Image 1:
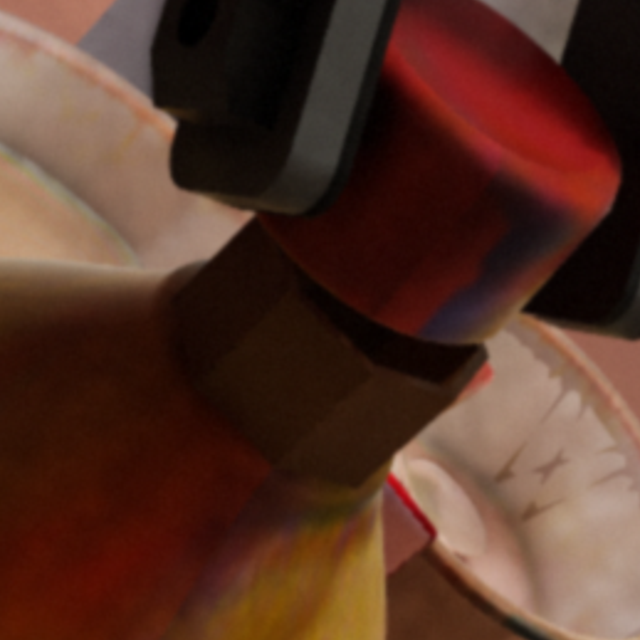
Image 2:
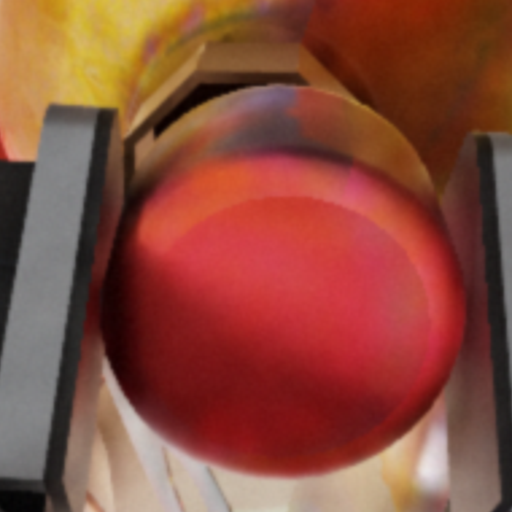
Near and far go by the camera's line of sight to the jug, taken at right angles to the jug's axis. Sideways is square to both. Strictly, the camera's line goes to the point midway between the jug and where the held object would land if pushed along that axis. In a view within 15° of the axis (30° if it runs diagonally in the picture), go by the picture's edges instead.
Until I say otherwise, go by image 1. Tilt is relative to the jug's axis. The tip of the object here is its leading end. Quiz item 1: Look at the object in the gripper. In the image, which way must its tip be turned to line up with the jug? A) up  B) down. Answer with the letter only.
A
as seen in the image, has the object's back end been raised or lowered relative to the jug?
it's been raised.
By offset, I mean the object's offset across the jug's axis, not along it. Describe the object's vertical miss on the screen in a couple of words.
Too far up
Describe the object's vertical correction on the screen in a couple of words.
Move it down
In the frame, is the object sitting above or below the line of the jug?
Above
